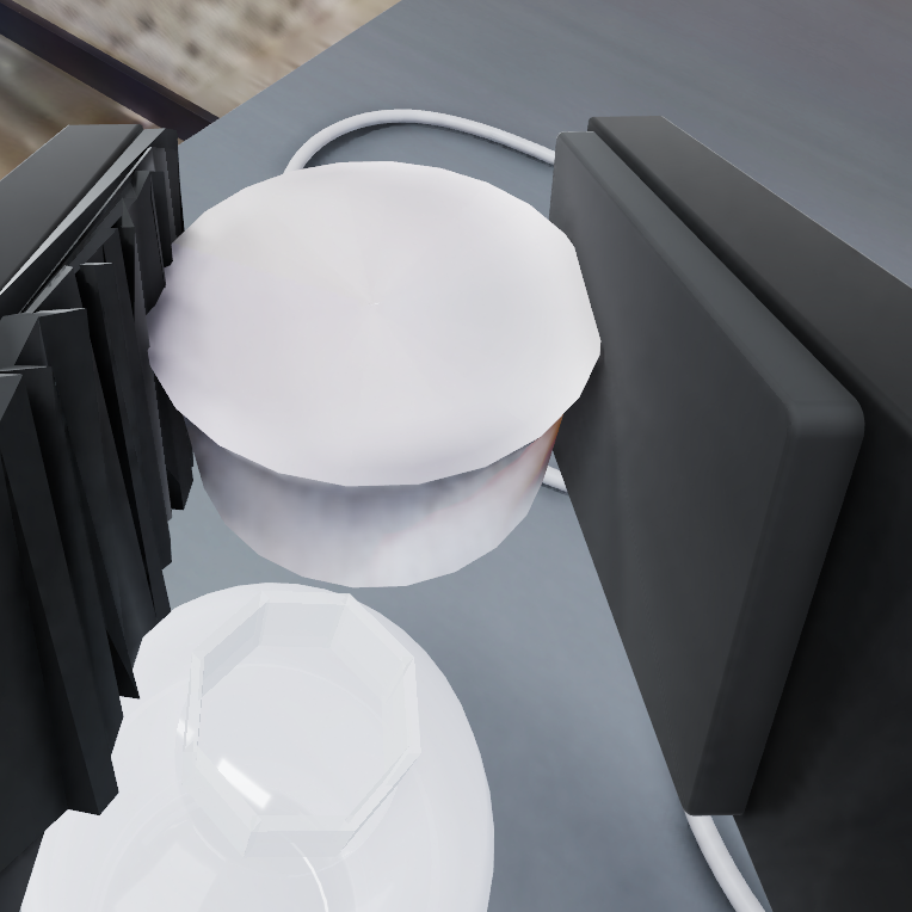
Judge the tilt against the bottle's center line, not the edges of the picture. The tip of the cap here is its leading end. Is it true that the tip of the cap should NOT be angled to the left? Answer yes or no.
no

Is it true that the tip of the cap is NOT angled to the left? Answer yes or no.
yes

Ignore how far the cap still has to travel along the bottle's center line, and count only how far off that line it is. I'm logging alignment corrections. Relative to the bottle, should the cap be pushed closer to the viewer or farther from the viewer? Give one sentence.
It should be pushed closer to the viewer.

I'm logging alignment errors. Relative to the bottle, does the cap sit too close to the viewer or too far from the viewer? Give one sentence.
It sits too far from the viewer.
